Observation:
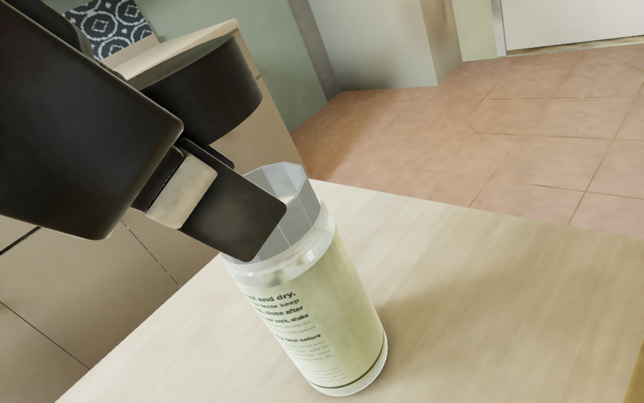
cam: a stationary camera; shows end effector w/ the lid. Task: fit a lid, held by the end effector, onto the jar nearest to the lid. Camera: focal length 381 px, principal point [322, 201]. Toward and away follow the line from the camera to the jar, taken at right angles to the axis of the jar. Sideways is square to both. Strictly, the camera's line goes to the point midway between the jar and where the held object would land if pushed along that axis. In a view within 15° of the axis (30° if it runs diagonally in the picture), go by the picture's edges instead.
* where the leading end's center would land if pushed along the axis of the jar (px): [241, 203]
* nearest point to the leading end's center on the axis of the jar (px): [209, 120]

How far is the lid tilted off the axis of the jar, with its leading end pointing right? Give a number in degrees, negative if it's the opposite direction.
-0.2
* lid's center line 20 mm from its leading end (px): [159, 70]
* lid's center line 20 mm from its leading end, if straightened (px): [159, 70]
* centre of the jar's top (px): [253, 195]
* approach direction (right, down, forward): [0.36, 0.77, 0.53]
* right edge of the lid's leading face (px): [261, 93]
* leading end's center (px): [195, 129]

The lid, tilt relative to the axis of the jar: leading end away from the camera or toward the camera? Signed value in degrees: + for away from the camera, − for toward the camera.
-0.4
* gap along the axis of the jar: 31.5 mm
